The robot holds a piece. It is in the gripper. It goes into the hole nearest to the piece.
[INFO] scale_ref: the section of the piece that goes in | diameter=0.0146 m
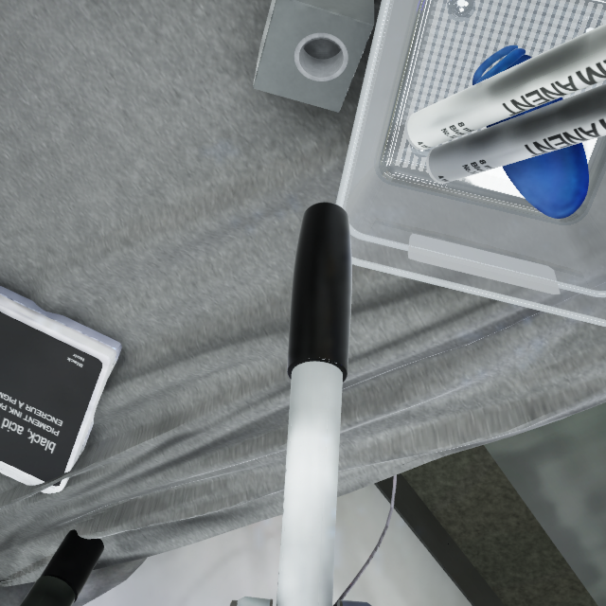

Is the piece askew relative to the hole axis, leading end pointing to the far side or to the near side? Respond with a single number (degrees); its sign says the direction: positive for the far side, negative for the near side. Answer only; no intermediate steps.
-0.2
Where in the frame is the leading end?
x=325, y=216
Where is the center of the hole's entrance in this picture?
x=321, y=57
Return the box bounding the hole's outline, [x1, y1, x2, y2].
[298, 37, 343, 77]
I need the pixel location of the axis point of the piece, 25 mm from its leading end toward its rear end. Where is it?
x=322, y=285
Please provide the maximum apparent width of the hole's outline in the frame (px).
45 px
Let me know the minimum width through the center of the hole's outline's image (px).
40 px
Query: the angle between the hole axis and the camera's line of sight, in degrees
32.2°
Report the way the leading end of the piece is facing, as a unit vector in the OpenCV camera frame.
[0.06, -0.79, 0.61]
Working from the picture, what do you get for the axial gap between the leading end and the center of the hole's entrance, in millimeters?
79.6 mm
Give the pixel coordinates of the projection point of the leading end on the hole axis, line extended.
x=308, y=217
